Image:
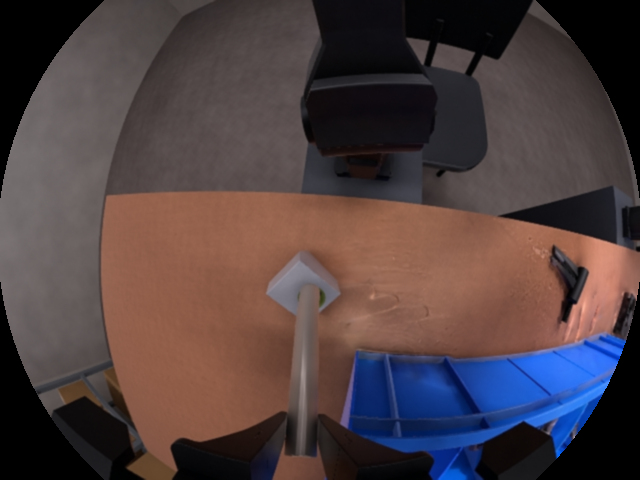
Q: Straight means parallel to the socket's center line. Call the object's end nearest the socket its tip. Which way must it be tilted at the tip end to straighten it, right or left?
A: left

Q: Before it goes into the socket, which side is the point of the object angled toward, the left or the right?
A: It's angled toward the right.

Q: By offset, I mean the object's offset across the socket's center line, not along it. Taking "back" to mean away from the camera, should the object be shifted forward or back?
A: back

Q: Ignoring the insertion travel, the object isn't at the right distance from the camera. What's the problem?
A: It's too close to the camera.

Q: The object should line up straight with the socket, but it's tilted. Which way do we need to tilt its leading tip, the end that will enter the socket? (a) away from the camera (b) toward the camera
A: a

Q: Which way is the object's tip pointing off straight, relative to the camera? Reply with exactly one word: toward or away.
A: toward
